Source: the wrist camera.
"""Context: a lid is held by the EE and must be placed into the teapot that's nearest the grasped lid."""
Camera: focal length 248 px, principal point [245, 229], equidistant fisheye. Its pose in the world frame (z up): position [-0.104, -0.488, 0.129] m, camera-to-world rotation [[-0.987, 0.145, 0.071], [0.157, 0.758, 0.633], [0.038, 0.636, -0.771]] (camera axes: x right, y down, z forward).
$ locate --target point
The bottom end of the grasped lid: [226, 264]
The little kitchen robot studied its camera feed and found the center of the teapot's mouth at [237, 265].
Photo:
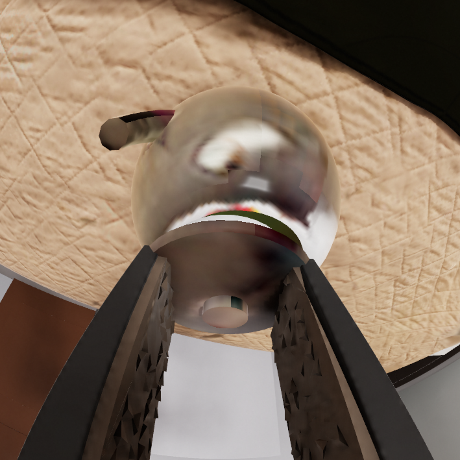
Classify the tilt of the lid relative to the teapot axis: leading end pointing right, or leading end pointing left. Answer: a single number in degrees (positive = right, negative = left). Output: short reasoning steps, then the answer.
Leading end at [226, 264]
10 mm back along its center line: [225, 293]
If it were straight, that would be at [226, 292]
The difference has a component of 0.6 px left
At about 3.89 px/mm, that's 0.6 / 3.89 = 0.2 mm
Its tail end leans asin(0.2 / 10) = 1° that way, so its leading end points right
Answer: 1
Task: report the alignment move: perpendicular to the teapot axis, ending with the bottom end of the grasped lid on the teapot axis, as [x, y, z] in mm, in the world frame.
[-2.5, 2.7, 0.0]
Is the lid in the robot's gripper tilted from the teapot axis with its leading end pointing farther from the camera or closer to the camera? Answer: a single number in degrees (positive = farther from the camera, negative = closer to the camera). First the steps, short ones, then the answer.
If it were straight, the lid would be seen about 48° from end-on
It's seen about 49° from end-on
Its tail end leans 49 - 48 = 1° farther from the camera, so its leading end points closer to the camera
Answer: -1
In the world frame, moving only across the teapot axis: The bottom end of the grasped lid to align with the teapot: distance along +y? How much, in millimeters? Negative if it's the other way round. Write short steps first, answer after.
Move right ≈ 3.0 mm, along [-0.98, 0.19, 0.00]
Move farther from the camera ≈ 2.2 mm, along [0.19, 0.98, 0.00]
y: 3.0 × 0.19 + 2.2 × 0.98 = 2.7 mm
Answer: 2.7
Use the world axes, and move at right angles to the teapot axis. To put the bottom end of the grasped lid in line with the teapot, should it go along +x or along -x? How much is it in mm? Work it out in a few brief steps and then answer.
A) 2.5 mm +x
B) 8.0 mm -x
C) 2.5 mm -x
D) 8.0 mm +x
Move right ≈ 3.0 mm, along [-0.98, 0.19, 0.00]
Move farther from the camera ≈ 2.2 mm, along [0.19, 0.98, 0.00]
x: 3.0 × -0.98 + 2.2 × 0.19 = -2.5 mm
Answer: C
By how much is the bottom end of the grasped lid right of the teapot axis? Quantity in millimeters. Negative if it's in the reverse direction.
-3.0
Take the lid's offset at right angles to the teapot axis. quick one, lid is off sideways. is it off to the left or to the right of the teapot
to the left
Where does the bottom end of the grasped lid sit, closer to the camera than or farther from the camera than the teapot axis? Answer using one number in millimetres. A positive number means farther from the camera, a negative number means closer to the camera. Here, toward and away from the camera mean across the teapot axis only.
-2.2
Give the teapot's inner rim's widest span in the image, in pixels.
133
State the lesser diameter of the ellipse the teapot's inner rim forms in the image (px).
92
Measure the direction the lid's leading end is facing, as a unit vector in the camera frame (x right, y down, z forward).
[-0.02, -0.65, 0.76]
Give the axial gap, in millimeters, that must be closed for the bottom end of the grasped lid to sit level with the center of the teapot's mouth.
1.6 mm
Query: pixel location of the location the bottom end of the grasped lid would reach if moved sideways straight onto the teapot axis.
[237, 269]
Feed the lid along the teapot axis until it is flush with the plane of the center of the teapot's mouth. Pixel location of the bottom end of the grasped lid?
[226, 260]
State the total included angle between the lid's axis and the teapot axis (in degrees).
1
